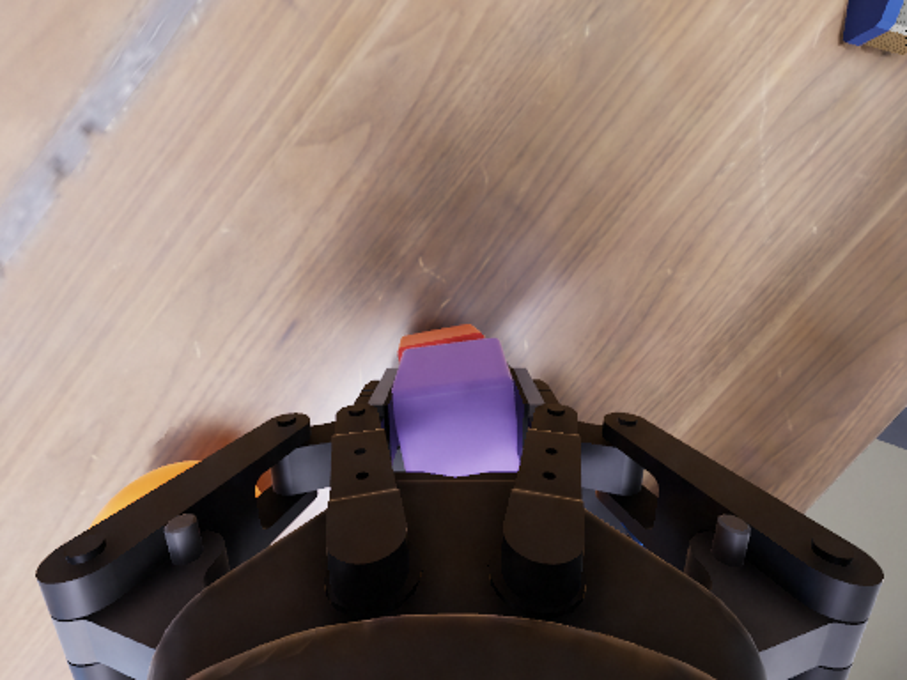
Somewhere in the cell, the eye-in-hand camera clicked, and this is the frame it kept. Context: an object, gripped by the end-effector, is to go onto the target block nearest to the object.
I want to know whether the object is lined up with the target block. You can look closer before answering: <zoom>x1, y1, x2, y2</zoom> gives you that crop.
<zoom>320, 250, 530, 460</zoom>
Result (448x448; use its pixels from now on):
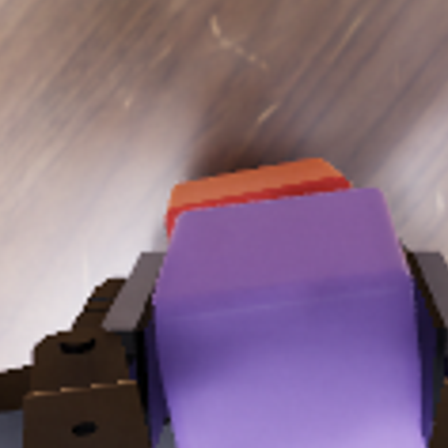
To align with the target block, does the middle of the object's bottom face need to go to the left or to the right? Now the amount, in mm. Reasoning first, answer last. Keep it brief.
Leading end at [292, 287], target block at [274, 283]
Gap along the axis ≈ 11.2 mm
Pushed straight on, it lands at [287, 274]
Its miss has a component of 15.8 px to the right
Scale that way ≈ 4.58 px/mm
Offset = 15.8 / 4.58 = 3.4 mm
Final answer: 3.4 mm left
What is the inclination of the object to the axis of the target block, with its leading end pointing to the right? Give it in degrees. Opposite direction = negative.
+9
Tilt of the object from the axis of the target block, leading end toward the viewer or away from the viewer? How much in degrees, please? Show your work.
Leading end at [292, 287]
30 mm back along its center line: [294, 366]
If it were straight, that would be at [309, 332]
The difference has a component of 29.0 px away from the viewer
At about 5.54 px/mm, that's 29.0 / 5.54 = 5.2 mm
Its tail end leans asin(5.2 / 30) = 10° that way, so its leading end points toward the viewer
Final answer: 10° toward
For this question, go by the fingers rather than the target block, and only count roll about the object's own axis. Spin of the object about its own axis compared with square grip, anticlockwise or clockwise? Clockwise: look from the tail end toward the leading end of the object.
Anticlockwise
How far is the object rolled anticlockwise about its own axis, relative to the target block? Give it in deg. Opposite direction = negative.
-2
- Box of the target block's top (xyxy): [163, 176, 379, 387]
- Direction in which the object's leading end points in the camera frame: [0.00, -0.35, 0.94]
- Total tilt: 13°
